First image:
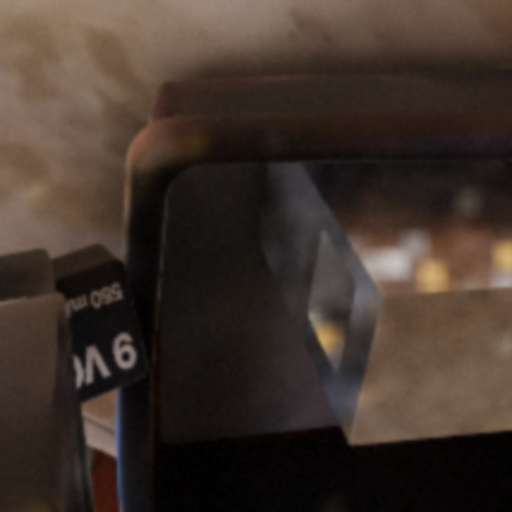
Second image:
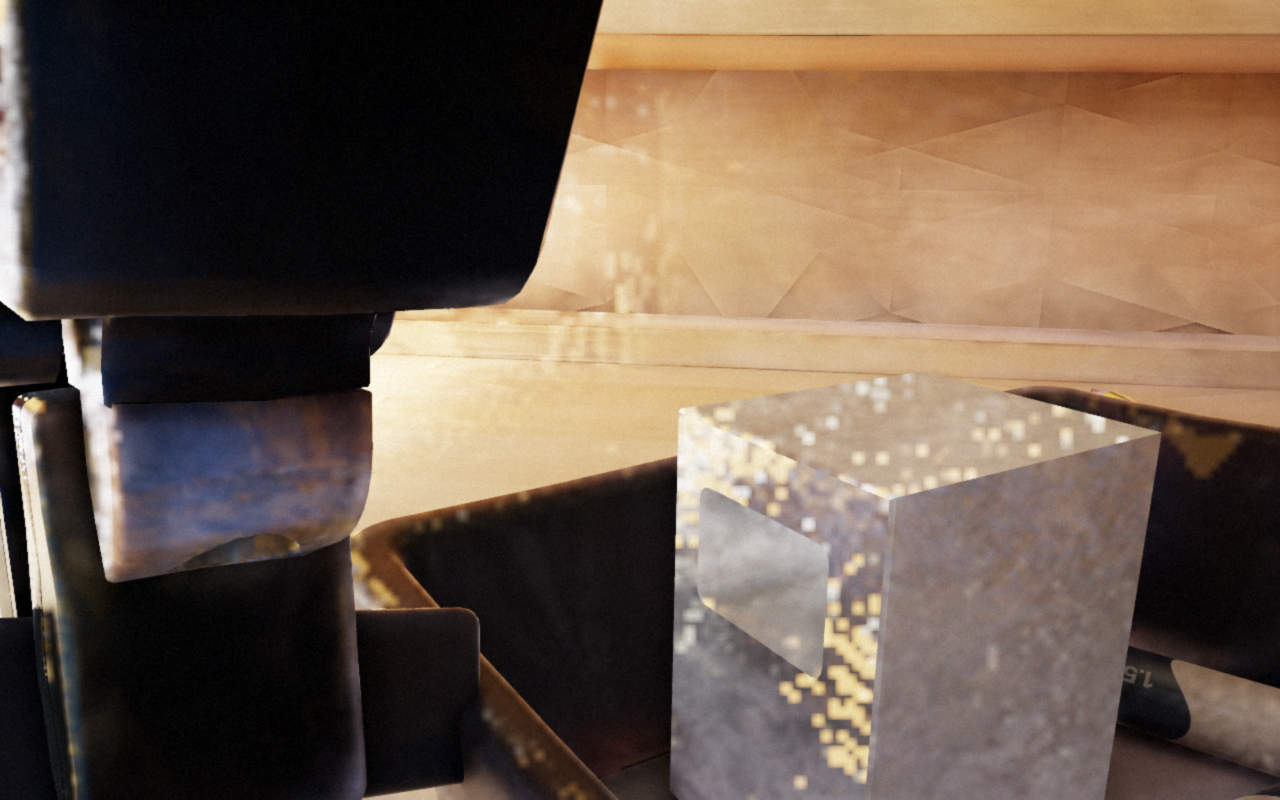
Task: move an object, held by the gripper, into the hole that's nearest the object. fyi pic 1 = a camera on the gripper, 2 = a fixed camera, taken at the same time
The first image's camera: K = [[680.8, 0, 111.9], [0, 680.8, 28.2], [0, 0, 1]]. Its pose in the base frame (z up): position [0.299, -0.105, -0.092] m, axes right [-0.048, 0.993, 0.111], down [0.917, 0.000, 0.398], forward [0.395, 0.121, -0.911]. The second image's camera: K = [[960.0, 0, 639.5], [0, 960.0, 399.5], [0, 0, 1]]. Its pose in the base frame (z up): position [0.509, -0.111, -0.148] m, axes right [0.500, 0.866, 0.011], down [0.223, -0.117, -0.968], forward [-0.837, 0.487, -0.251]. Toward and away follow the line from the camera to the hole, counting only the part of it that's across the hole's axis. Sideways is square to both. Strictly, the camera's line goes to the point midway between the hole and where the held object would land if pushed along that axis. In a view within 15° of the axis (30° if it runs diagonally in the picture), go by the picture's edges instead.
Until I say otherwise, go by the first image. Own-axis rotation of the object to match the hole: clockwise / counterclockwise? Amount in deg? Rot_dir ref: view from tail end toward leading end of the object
24 deg clockwise
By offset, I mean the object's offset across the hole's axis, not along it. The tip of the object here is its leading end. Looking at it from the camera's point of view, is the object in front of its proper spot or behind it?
behind
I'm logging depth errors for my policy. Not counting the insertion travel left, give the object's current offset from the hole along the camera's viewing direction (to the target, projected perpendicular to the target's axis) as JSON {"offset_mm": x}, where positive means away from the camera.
{"offset_mm": 1.8}
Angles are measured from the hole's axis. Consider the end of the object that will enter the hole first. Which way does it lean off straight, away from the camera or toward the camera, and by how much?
Away from the camera, 7°
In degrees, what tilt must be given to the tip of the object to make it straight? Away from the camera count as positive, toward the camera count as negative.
-7°
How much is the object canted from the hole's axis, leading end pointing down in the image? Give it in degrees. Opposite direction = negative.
-15
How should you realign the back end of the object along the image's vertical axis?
Tilt it up
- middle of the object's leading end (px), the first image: (126, 304)
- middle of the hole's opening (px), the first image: (329, 300)
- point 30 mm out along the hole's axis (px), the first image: (199, 309)
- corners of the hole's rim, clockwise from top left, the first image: (322, 225), (357, 284), (337, 377), (306, 313)
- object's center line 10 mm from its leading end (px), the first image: (84, 320)
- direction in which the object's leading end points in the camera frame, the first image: [0.93, -0.22, 0.31]
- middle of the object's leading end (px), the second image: (425, 689)
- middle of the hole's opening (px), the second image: (756, 576)
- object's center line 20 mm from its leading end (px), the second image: (239, 704)
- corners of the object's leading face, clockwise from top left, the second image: (375, 615), (486, 607), (487, 781), (371, 760)
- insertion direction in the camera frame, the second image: [0.85, -0.12, 0.51]
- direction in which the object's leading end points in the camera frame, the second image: [0.76, 0.12, 0.64]
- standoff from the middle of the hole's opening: 46.1 mm
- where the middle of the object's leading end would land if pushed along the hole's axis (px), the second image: (754, 594)
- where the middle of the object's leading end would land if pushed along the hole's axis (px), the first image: (325, 290)
